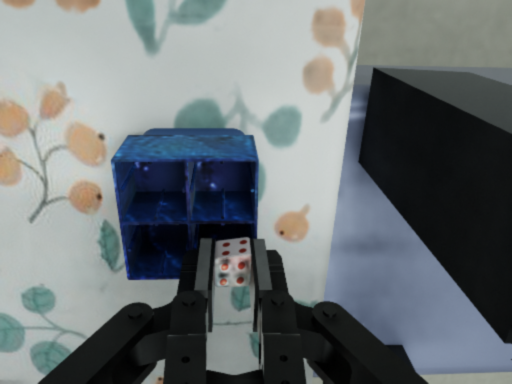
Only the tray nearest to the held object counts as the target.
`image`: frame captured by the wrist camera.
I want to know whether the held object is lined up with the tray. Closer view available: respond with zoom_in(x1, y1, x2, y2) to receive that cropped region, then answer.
zoom_in(160, 190, 290, 320)
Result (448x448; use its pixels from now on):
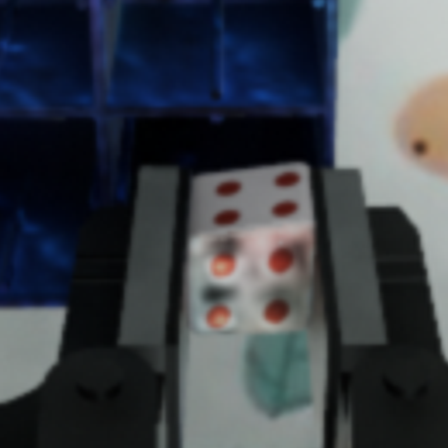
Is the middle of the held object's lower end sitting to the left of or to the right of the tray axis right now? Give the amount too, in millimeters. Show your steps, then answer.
Leading end at (250, 213), tray at (217, 210)
Gap along the axis ≈ 2.6 mm
Pushed straight in, it lands at (249, 203)
Its miss has a component of 32.2 px right
Scale that way ≈ 7.36 px/mm
Offset = 32.2 / 7.36 = 4.4 mm
Answer: right, 4.4 mm
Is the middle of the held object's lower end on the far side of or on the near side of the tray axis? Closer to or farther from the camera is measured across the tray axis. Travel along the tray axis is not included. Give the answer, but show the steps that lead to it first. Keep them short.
Leading end at (250, 213), tray at (217, 210)
Gap along the axis ≈ 2.6 mm
Pushed straight in, it lands at (249, 203)
Its miss has a component of 6.4 px to the near side
Scale that way ≈ 6.32 px/mm
Offset = 6.4 / 6.32 = 1.0 mm
Answer: near side
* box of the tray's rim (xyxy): [106, 115, 325, 300]
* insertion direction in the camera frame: [-0.07, -0.41, 0.91]
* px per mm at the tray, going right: 7.4
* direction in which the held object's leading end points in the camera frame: [-0.06, -0.42, 0.91]
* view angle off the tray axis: 32°
